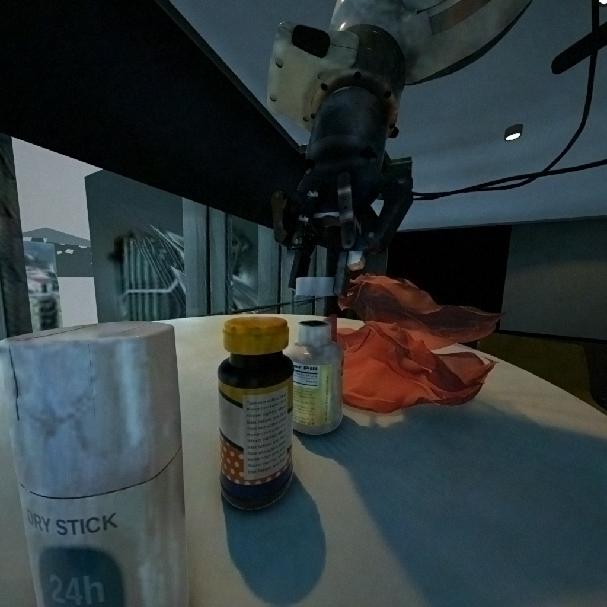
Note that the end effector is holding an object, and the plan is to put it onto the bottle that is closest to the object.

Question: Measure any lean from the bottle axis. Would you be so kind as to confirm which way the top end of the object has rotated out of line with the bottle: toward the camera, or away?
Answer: Away
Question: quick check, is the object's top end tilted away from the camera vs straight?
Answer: yes
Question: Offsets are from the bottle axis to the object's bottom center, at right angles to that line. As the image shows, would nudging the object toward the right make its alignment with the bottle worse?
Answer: Yes
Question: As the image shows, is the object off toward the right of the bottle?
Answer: Yes
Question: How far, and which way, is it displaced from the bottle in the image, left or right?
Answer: 2 mm right
